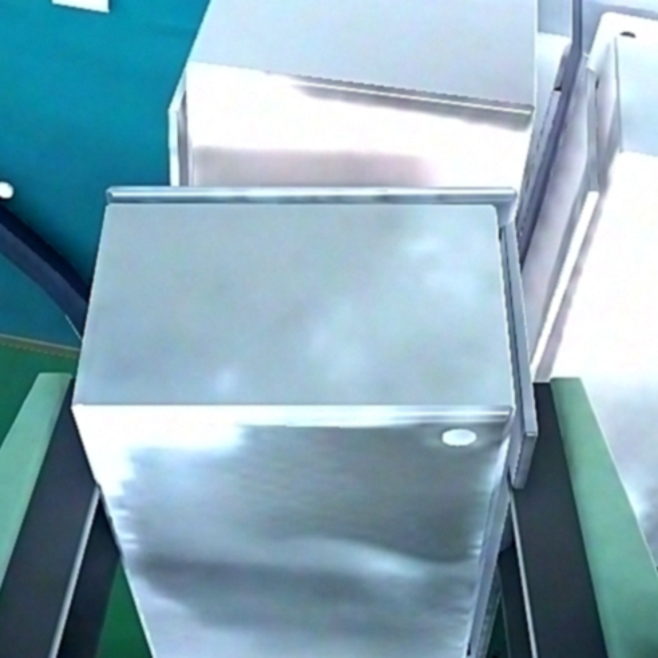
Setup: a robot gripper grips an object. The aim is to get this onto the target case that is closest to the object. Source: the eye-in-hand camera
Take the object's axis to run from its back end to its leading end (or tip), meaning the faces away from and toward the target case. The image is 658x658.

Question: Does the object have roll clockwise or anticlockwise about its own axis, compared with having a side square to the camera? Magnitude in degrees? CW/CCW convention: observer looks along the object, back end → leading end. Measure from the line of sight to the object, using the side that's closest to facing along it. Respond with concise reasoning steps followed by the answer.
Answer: Across its leading end, its midline runs from [151, 389] to [486, 389]
Square to the camera, that would run from [150, 386] to [485, 392]
So it's rolled about 2° anticlockwise
Answer: anticlockwise, 2 degrees
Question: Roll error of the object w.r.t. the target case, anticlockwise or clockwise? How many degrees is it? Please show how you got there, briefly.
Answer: Across its leading end, its midline runs from [151, 389] to [486, 389]
Matched to the target case, that would run from [150, 385] to [485, 393]
So it's rolled about 2° anticlockwise
Answer: anticlockwise, 2 degrees
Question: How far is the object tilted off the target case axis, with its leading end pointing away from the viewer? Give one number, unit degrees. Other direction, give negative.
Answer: -8
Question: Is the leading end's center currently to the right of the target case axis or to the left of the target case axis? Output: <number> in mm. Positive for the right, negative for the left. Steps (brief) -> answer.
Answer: Leading end at [318, 389], target case at [328, 321]
Gap along the axis ≈ 12.0 mm
Pushed straight on, it lands at [330, 331]
Its miss has a component of 3.9 px to the right
Scale that way ≈ 5.96 px/mm
Offset = 3.9 / 5.96 = 0.7 mm
Answer: 0.7
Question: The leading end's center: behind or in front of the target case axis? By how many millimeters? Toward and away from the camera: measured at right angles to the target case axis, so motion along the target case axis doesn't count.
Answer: behind, 2.5 mm
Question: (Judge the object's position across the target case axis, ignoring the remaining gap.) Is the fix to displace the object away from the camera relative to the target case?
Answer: No
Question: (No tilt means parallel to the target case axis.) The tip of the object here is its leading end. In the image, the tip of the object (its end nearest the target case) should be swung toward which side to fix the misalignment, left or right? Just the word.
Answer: right
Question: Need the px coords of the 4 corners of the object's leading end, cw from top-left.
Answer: [105, 186], [518, 187], [463, 527], [182, 527]
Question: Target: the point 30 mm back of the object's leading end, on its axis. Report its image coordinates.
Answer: [314, 579]
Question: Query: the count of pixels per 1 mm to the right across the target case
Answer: 6.0
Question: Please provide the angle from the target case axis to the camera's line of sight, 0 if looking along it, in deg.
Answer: 50 degrees
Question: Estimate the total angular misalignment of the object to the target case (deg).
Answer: 12 degrees
